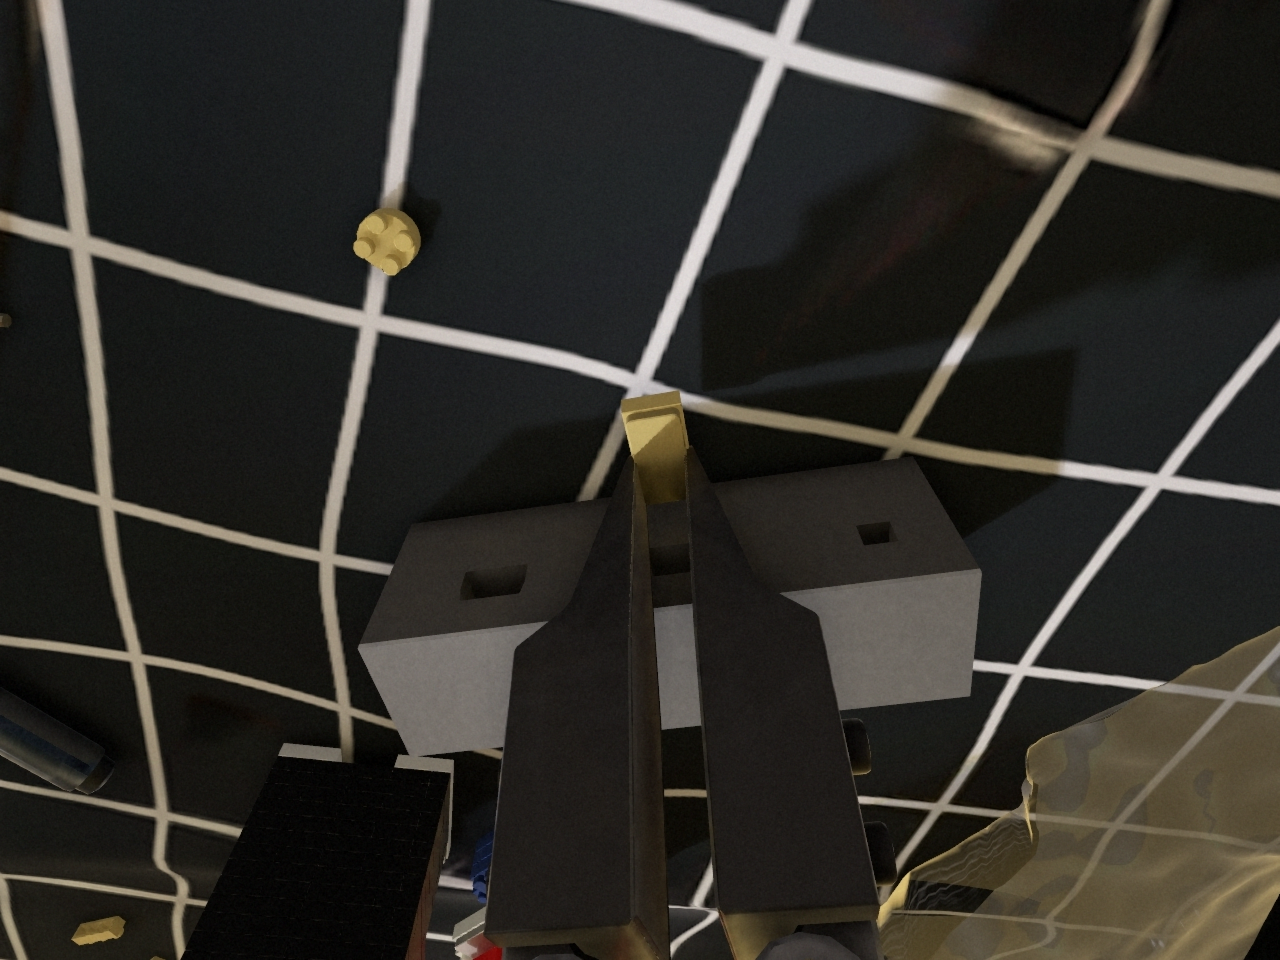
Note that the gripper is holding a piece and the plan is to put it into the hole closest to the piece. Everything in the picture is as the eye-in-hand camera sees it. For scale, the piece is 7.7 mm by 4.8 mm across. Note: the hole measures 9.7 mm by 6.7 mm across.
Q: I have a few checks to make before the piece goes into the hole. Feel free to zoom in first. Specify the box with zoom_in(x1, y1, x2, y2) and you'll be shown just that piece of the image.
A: zoom_in(540, 320, 860, 640)
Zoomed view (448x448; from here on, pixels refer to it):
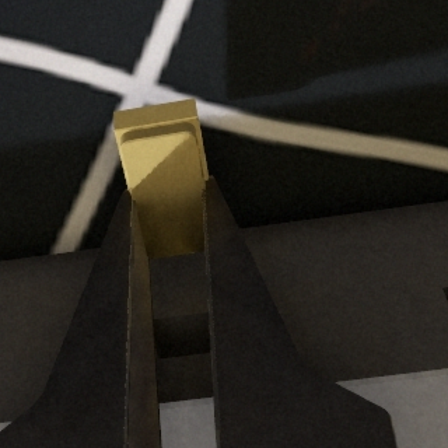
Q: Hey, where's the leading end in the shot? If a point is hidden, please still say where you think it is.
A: (180, 242)
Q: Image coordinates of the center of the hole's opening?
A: (197, 333)
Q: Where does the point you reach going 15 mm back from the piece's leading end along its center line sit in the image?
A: (156, 123)
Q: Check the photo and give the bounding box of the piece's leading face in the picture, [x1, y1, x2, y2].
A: [142, 222, 218, 262]
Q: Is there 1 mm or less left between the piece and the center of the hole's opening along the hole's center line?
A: No
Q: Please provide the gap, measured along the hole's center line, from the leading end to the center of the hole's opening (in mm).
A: 9.3 mm
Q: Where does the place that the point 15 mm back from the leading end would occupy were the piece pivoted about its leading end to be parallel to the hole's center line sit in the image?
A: (158, 109)
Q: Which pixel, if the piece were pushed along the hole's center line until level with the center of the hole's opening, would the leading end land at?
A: (192, 315)
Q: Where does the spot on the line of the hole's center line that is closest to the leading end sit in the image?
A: (184, 259)
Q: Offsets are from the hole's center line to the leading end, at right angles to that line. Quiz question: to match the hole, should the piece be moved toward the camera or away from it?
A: Toward it
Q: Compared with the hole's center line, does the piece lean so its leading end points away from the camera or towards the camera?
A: Away
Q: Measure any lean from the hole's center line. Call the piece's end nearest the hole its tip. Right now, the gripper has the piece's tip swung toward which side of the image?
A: Right
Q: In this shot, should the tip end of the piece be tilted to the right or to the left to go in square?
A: It should be tilted to the left.
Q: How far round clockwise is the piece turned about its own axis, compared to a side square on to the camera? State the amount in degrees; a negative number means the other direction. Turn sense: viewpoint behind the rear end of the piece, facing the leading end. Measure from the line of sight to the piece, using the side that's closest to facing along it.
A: 4
